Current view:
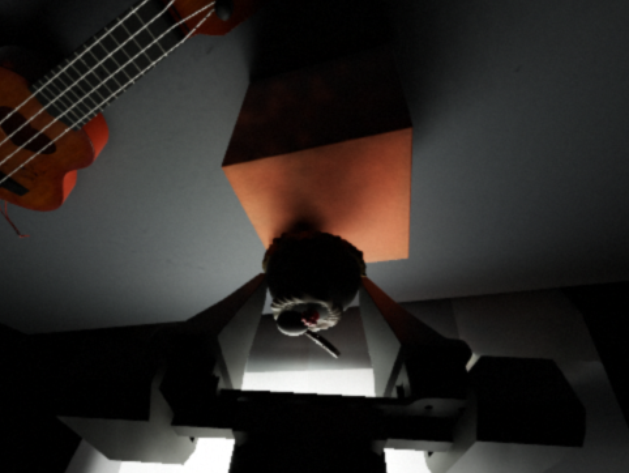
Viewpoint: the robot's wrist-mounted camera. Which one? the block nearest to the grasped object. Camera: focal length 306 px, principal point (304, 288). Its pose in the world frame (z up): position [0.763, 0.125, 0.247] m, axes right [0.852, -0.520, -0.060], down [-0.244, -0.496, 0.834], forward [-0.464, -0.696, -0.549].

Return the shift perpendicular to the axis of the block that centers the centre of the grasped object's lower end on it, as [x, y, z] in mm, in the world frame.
[13.8, 9.1, 0.0]
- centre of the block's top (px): (327, 218)

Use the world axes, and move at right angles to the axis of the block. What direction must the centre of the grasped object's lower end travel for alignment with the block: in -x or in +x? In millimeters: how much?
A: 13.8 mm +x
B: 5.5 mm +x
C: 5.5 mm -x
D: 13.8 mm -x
A

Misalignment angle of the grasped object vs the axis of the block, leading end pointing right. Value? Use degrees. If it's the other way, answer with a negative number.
+1
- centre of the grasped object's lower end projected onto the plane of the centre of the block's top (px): (316, 234)
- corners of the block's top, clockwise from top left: (219, 166), (414, 124), (409, 258), (278, 273)
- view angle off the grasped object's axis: 52 degrees

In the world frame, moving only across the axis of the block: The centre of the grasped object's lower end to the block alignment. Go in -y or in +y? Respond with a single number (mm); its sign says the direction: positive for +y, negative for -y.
+9.1
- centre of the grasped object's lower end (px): (314, 266)

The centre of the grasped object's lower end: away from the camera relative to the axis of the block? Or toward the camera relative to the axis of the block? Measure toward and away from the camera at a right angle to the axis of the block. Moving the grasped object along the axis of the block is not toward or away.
away
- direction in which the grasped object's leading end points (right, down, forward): [0.08, -0.83, 0.56]
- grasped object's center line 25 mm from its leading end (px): (312, 299)
